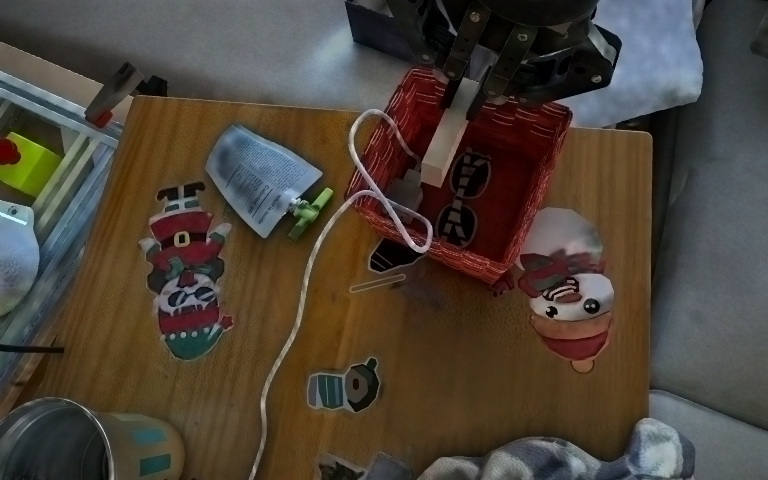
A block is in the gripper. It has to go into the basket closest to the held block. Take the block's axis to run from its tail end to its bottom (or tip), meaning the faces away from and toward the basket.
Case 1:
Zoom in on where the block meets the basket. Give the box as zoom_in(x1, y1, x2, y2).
zoom_in(250, 10, 660, 420)
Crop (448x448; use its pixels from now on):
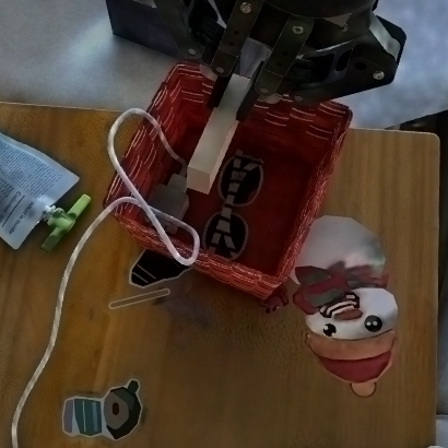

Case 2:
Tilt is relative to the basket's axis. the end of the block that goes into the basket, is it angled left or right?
left

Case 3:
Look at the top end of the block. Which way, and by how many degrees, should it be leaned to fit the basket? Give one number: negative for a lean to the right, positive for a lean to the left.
+5°

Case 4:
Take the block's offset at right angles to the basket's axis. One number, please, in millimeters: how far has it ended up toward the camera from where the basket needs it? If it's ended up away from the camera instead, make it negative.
-6.9 mm

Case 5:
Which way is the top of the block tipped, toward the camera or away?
away

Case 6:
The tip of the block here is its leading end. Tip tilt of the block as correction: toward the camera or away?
As correction, the tip should be tilted 6° away from the camera.

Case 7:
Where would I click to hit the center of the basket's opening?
[226, 164]

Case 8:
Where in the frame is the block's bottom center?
[217, 144]

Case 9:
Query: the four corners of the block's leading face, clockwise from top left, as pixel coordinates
[226, 96], [247, 103], [208, 195], [186, 187]

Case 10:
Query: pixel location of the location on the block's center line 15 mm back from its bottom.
[219, 130]

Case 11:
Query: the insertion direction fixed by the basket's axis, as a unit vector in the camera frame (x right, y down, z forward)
[0.12, 0.29, 0.95]

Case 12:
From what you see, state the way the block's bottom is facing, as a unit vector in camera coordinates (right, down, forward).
[0.04, 0.39, 0.92]

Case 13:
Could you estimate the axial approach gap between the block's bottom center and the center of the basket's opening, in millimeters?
16.2

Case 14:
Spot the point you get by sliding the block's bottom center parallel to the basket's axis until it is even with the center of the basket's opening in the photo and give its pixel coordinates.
[217, 155]
